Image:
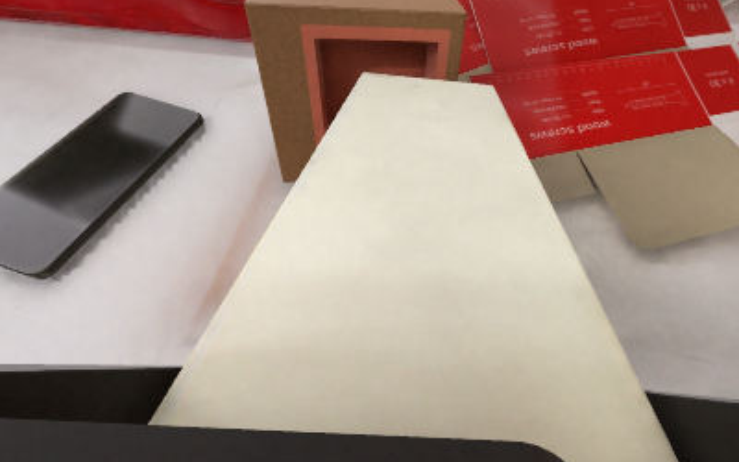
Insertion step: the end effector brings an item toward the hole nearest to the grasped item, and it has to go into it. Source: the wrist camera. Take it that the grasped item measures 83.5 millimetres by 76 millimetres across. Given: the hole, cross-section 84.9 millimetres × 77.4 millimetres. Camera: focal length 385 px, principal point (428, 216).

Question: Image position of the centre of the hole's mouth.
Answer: (378, 103)

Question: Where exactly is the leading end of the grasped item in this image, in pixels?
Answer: (422, 145)

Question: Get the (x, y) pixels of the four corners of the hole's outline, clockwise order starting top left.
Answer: (313, 37), (438, 42), (427, 153), (327, 155)

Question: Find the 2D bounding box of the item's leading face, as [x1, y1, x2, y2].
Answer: [361, 71, 493, 206]

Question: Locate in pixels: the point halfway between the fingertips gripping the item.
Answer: (410, 400)

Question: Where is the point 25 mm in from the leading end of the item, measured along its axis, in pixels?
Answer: (421, 163)

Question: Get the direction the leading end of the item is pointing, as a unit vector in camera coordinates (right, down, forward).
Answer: [0.01, -0.55, 0.83]

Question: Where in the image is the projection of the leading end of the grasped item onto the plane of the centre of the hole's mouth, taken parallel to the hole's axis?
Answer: (412, 110)

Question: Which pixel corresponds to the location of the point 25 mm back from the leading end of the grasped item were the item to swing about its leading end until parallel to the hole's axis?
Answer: (428, 169)

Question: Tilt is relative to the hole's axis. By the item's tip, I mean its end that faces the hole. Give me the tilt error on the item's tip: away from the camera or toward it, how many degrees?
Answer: Away from the camera, 11.2°

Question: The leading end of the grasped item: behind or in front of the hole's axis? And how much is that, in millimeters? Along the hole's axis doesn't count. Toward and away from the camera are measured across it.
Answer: 10.8 mm behind

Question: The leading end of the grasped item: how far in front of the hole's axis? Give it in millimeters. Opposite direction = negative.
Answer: -10.8

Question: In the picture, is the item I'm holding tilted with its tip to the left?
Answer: No

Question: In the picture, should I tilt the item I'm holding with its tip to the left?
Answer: Yes
